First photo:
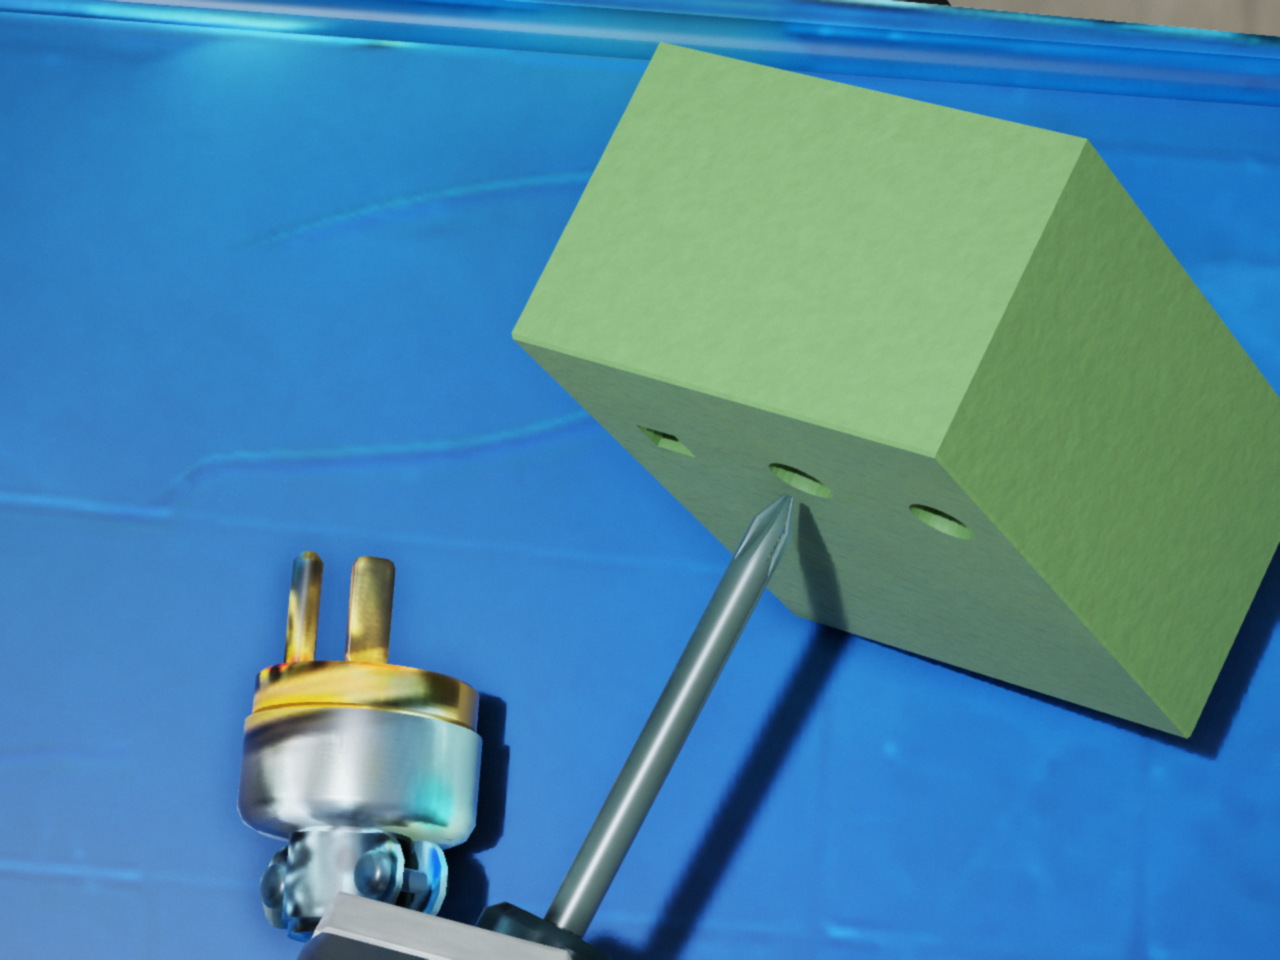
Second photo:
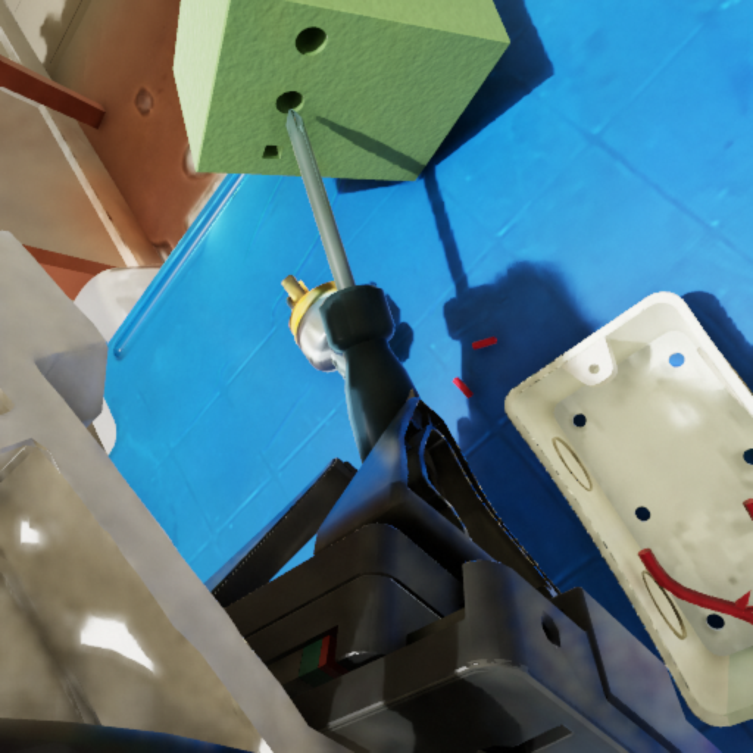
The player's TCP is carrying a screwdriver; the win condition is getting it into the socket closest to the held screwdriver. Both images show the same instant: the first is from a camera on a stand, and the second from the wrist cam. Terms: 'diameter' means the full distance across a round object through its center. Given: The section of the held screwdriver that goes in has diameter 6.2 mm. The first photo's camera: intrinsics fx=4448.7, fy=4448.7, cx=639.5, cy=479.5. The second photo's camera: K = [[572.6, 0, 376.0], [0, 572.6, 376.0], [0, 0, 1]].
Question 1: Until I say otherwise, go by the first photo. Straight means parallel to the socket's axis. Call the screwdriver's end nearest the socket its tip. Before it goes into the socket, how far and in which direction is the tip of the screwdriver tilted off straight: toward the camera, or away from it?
6° toward the camera
